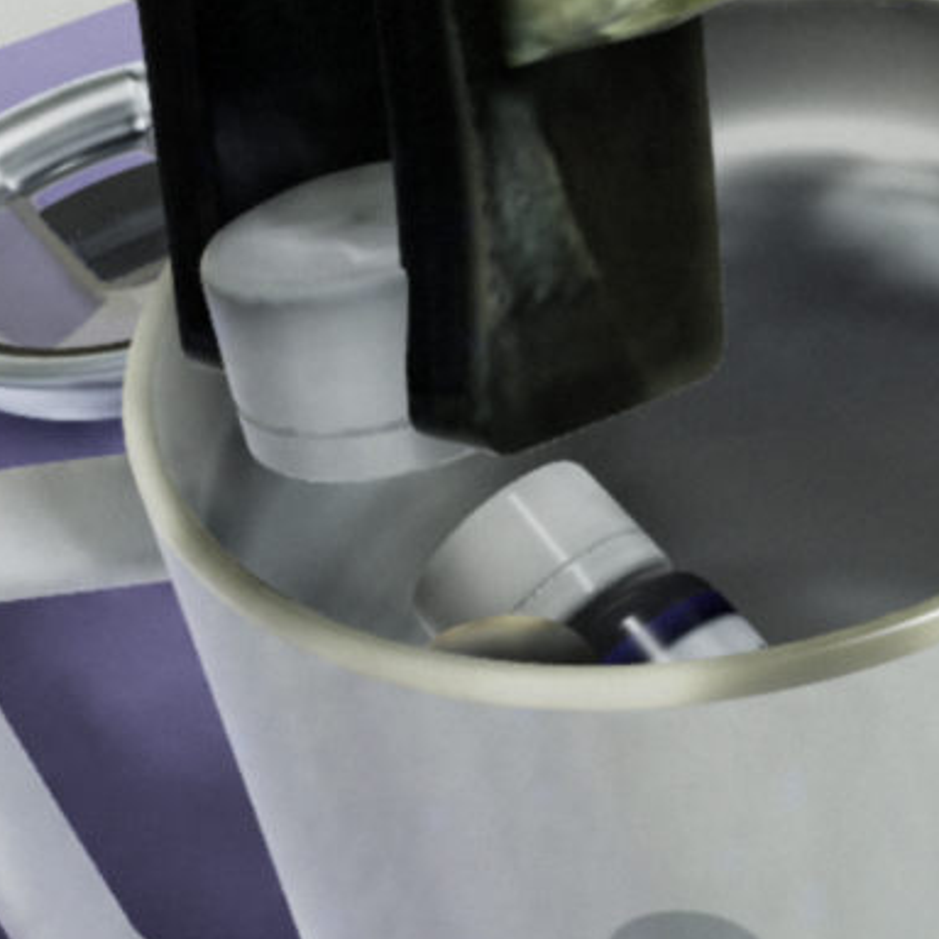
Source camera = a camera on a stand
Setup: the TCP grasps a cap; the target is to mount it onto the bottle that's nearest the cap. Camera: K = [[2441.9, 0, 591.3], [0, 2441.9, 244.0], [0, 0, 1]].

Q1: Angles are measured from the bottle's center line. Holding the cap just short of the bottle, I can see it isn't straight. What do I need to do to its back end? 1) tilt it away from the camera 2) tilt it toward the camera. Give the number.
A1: 2

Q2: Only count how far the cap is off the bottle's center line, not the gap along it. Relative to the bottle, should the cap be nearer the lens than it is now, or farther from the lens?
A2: Nearer

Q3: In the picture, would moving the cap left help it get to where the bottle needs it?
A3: No

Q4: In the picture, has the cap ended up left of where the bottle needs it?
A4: Yes
